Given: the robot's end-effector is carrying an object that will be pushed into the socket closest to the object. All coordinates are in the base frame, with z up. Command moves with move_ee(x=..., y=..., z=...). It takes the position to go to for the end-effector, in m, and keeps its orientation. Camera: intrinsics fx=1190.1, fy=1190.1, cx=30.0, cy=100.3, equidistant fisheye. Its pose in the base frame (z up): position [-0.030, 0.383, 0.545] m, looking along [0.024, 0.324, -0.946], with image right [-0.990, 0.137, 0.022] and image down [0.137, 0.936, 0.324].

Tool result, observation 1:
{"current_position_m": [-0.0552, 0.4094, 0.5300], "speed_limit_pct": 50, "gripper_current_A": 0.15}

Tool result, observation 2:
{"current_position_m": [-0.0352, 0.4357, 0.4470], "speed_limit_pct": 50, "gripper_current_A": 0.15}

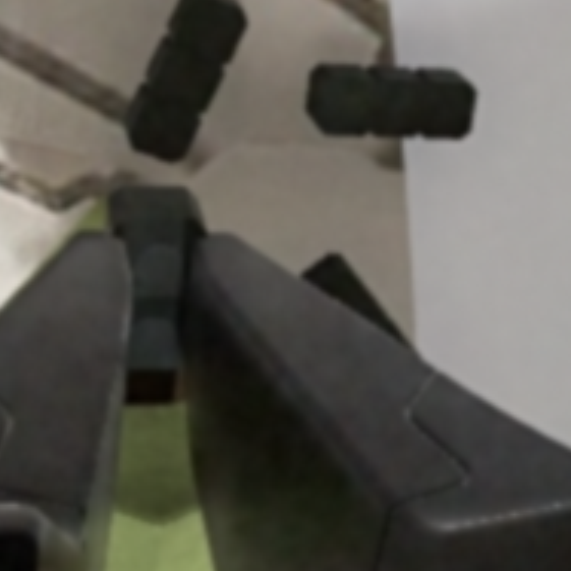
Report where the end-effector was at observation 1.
[-0.0552, 0.4094, 0.5300]

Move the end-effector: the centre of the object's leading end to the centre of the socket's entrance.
move_ee(x=-0.0344, y=0.4437, z=0.4396)
